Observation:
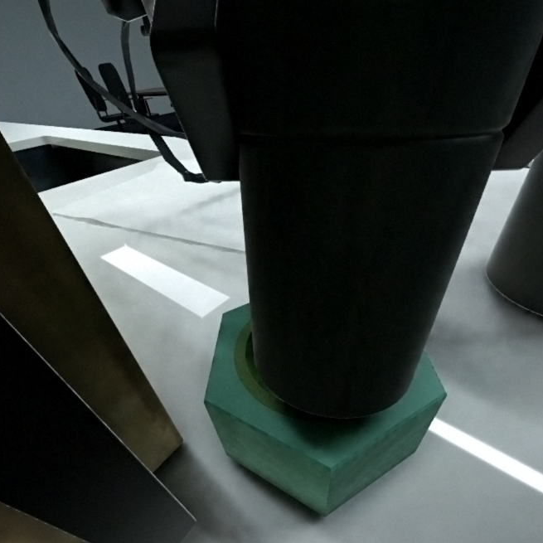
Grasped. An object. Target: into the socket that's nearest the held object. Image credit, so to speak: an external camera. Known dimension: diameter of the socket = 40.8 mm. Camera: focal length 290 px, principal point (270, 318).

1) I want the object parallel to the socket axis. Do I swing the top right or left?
left

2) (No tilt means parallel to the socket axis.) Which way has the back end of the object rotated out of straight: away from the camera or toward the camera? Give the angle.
Away from the camera, 7°

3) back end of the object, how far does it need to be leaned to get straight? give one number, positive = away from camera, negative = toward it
-7°

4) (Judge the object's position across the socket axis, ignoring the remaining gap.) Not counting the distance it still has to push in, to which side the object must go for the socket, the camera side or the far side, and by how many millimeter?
To the far side, 10 mm.

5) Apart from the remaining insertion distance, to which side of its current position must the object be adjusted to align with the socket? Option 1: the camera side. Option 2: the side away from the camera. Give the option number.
2

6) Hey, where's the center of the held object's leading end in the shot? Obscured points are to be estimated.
(330, 354)

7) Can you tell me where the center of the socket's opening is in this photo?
(315, 345)

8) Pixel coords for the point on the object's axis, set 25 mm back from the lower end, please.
(342, 259)

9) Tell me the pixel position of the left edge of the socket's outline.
(246, 341)

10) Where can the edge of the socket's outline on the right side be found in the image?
(389, 350)

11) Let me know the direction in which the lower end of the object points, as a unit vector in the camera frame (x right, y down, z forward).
[0.03, 0.81, 0.58]

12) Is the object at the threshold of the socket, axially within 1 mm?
no

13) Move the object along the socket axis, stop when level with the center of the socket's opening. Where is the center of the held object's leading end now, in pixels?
(328, 373)

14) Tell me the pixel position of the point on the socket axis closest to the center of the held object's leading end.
(315, 326)

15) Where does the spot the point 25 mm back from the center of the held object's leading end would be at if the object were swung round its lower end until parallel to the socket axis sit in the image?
(336, 266)
